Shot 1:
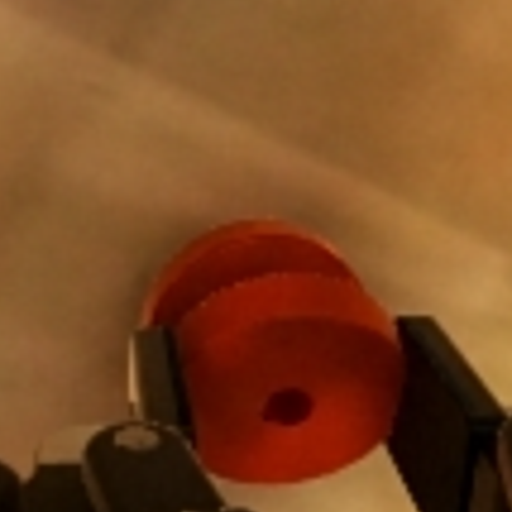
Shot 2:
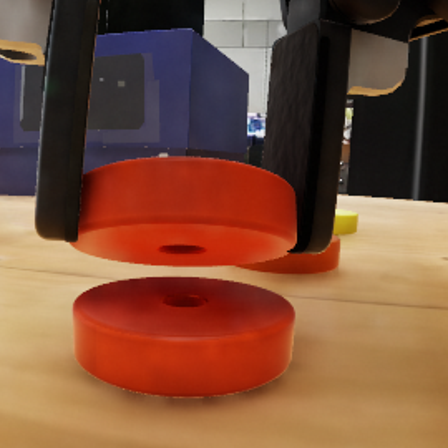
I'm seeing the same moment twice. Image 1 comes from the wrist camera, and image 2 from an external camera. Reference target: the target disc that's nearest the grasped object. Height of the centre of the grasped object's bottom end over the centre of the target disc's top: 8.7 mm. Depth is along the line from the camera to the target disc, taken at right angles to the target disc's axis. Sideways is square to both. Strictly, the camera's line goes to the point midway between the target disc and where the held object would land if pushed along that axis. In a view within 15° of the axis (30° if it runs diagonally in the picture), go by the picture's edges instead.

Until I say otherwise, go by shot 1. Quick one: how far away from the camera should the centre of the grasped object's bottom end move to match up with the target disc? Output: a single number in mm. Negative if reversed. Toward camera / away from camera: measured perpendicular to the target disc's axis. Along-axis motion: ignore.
0.2
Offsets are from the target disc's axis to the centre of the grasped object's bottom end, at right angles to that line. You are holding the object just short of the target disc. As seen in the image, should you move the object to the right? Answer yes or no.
No
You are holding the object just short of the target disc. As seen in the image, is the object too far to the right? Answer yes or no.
Yes
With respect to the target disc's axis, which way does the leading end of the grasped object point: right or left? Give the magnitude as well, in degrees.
13° right
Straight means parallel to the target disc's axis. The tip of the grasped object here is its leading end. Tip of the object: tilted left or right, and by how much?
Right by 13°
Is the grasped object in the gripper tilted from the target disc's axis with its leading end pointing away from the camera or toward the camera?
Toward
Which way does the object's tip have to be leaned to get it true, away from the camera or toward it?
Away
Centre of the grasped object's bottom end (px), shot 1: (280, 363)
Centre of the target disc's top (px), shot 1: (262, 346)
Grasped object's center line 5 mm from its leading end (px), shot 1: (284, 387)
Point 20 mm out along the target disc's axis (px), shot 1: (292, 400)
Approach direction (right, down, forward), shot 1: [-0.08, -0.29, 0.95]
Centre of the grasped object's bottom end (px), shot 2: (181, 249)
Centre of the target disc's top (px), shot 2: (184, 300)
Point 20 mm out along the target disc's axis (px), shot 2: (187, 179)
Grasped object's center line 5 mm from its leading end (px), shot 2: (182, 219)
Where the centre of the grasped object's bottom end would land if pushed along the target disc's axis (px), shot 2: (180, 301)
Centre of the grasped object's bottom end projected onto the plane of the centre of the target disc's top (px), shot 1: (267, 341)
